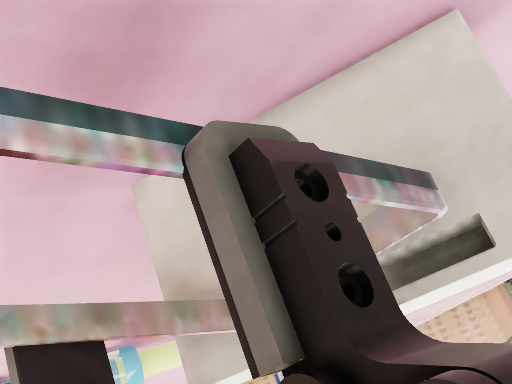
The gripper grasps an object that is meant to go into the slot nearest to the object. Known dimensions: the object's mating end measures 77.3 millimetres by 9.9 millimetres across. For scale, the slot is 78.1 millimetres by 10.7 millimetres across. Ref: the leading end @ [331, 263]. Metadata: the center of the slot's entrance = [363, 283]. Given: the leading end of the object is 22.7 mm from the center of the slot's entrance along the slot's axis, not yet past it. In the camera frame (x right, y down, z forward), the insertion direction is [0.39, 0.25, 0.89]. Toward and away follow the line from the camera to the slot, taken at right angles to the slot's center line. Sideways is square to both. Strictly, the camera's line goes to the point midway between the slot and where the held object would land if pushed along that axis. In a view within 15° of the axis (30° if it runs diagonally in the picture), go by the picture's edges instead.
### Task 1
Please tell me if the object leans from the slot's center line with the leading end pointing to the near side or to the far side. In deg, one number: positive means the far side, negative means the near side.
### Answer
-21

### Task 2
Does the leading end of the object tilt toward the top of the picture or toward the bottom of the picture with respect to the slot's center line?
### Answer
up

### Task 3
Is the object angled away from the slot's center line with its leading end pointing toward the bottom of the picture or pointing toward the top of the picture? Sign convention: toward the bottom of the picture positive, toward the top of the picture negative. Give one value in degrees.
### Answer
-16

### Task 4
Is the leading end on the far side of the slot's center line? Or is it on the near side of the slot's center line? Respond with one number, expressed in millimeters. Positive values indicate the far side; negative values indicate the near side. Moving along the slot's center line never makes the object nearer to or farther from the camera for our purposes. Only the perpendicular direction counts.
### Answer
4

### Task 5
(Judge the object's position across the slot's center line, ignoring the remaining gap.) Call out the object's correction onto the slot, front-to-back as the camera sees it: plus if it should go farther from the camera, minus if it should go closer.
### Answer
-4 mm

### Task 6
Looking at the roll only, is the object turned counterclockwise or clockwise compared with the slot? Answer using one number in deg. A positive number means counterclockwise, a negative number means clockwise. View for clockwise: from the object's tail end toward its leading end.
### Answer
-1
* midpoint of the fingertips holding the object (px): [121, 238]
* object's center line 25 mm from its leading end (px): [263, 259]
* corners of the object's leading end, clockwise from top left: [242, 300], [435, 175], [452, 211], [251, 331]
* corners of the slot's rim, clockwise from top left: [245, 317], [479, 212], [496, 246], [256, 349]
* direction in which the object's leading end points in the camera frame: [0.74, 0.11, 0.66]
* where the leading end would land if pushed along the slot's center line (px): [352, 273]
